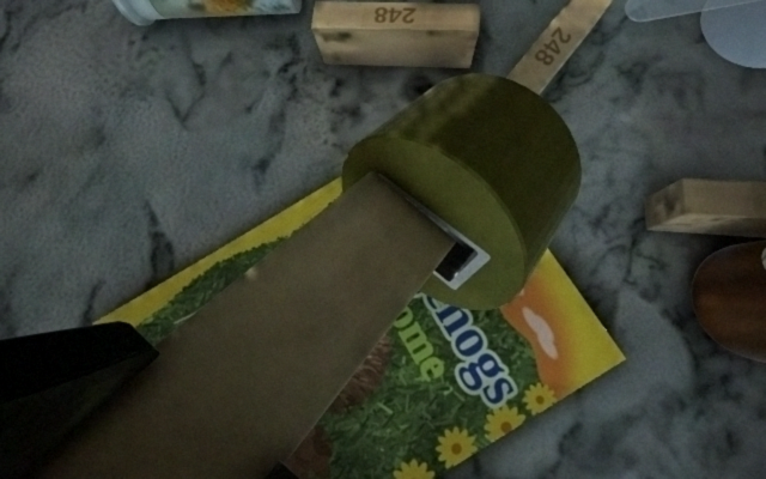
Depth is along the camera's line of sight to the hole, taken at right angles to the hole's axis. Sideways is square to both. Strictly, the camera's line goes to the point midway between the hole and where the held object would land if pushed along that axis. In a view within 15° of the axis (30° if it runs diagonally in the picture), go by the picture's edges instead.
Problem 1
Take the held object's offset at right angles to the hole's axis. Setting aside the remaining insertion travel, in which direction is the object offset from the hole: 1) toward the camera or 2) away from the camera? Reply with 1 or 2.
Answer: 1

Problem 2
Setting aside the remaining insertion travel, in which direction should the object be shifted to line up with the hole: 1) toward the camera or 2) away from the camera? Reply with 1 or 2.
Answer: 2

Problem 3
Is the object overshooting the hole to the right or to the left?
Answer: left

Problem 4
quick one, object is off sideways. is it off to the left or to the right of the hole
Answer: to the left

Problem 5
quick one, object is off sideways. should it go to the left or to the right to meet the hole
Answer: to the right

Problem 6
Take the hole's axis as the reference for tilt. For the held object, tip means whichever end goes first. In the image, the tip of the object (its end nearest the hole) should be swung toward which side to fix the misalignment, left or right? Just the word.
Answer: right

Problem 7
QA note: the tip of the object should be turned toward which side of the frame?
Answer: Right

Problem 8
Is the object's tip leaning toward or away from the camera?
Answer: It's leaning away from the camera.

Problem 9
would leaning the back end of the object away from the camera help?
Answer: yes

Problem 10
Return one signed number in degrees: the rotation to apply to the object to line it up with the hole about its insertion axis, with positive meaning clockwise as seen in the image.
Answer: -8

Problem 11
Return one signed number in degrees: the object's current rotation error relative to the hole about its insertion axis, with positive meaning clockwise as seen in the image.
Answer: 8
